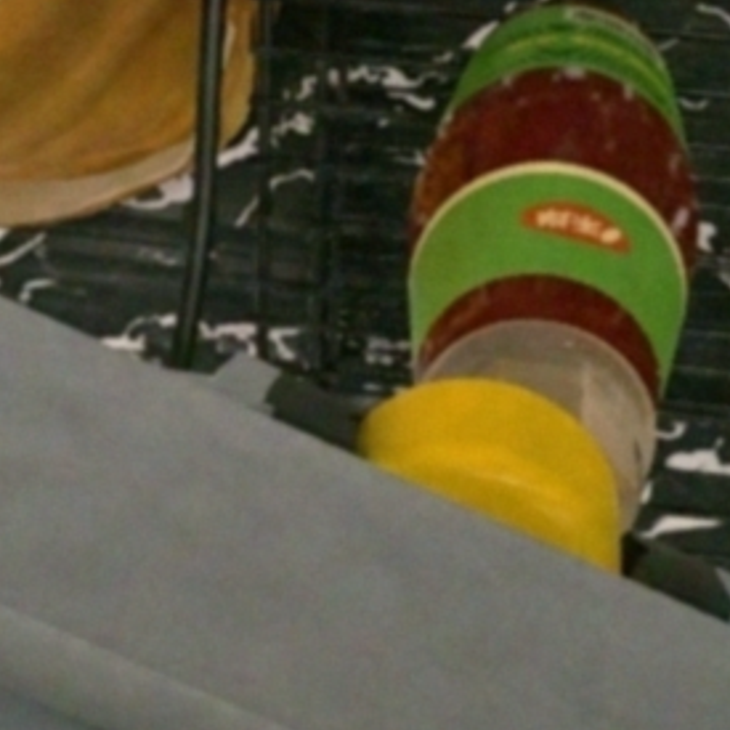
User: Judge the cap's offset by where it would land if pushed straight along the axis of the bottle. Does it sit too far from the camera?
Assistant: No.
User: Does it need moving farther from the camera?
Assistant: Yes.
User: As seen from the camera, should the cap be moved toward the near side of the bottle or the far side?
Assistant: far
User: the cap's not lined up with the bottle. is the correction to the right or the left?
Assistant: to the right
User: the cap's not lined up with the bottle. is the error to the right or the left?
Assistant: to the left
